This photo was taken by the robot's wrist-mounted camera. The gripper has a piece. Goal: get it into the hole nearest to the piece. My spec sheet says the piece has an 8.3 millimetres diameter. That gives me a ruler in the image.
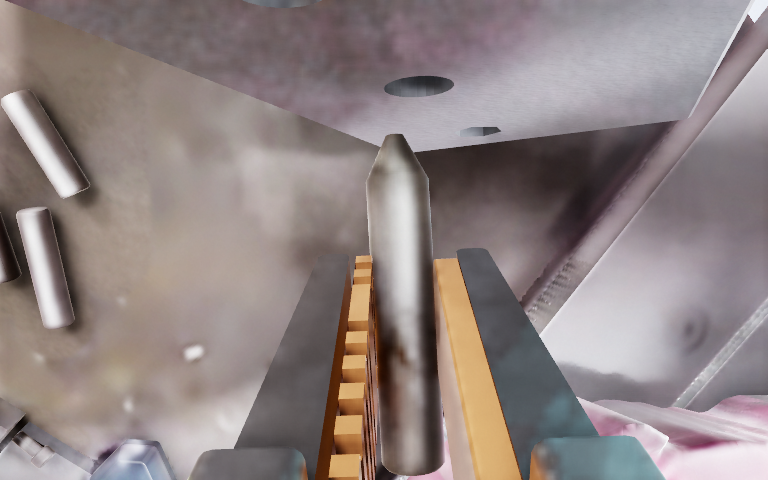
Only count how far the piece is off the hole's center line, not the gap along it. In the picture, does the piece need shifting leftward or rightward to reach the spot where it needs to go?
It needs shifting rightward.
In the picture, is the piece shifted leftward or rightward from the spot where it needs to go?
It's shifted leftward.
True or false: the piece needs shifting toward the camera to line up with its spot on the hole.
True
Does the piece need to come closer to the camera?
Yes.
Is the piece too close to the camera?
No.
